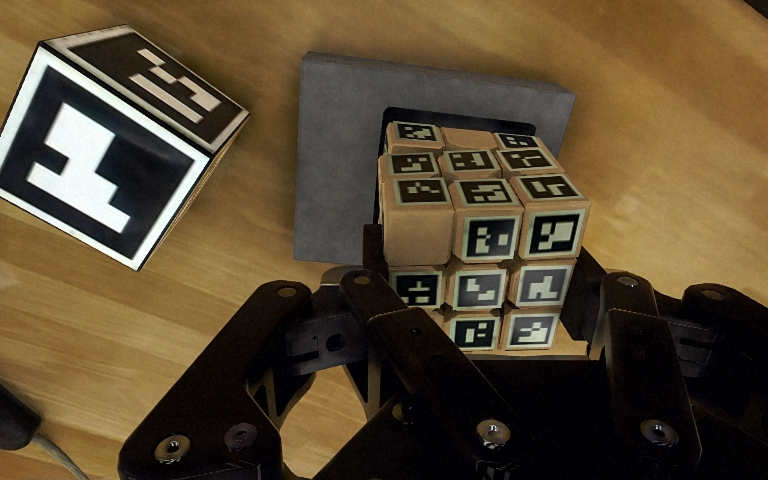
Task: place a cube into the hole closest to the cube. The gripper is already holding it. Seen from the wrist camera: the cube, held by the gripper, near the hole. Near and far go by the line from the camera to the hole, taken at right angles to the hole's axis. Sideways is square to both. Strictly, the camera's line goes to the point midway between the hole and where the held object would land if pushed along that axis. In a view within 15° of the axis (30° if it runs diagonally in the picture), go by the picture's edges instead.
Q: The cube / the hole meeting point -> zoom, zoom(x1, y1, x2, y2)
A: zoom(210, 40, 550, 380)
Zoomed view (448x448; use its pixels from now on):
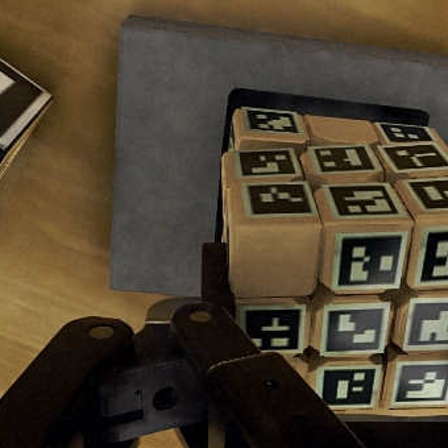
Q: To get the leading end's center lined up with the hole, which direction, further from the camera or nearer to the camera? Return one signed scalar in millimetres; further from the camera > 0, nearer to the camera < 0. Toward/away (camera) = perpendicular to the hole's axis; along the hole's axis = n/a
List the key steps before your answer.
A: Leading end at [318, 204], hole at [313, 194]
Gap along the axis ≈ 9.9 mm
Pushed straight in, it lands at [313, 192]
Its miss has a component of 2.7 px nearer to the camera
Scale that way ≈ 2.92 px/mm
Offset = 2.7 / 2.92 = 0.9 mm
So: 0.9
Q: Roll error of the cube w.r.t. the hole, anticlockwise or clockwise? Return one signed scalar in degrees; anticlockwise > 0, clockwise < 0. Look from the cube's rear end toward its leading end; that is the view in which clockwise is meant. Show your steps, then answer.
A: Across its leading end, its midline runs from [222, 196] to [411, 213]
Matched to the hole, that would run from [223, 194] to [410, 214]
So it's rolled about 1° anticlockwise
So: 1
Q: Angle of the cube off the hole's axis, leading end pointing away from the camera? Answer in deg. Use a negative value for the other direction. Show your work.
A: If it were straight, the cube would be seen about 25° from end-on
It's seen about 31° from end-on
Its rear end leans 31 - 25 = 6° further from the camera, so its leading end points nearer to the camera
So: -6
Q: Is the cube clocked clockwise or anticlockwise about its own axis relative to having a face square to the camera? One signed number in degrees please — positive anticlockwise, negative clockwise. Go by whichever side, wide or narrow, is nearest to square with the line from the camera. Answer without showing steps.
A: -23
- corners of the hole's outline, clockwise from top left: [229, 86], [434, 111], [384, 286], [206, 268]
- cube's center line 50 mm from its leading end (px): [345, 311]
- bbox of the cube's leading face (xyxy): [214, 104, 439, 287]
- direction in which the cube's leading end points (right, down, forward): [-0.01, -0.58, 0.82]
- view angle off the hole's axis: 24°
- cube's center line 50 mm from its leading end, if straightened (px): [351, 292]
